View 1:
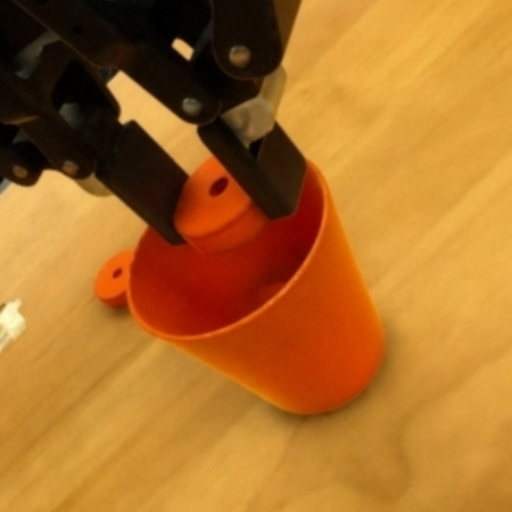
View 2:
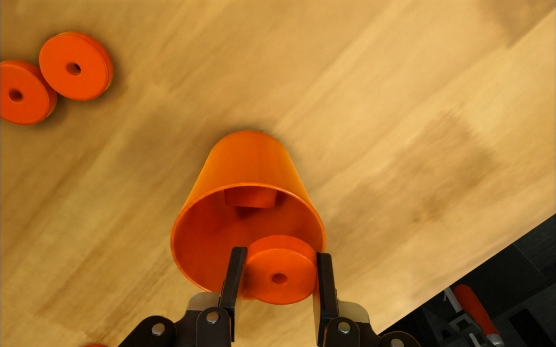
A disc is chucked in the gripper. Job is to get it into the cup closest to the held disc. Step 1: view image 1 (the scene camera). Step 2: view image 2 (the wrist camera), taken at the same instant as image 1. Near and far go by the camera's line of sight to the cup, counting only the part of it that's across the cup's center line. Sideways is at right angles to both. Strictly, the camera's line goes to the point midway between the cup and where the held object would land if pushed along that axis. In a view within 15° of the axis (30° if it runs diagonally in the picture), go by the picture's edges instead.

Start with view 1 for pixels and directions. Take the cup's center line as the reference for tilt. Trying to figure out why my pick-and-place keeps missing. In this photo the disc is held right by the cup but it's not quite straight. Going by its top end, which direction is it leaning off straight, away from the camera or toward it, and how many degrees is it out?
Away from the camera, 3°
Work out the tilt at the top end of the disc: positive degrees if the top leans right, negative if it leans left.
-5°
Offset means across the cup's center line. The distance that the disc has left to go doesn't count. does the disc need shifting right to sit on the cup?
no
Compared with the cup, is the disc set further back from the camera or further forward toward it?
Further forward
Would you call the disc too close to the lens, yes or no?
Yes
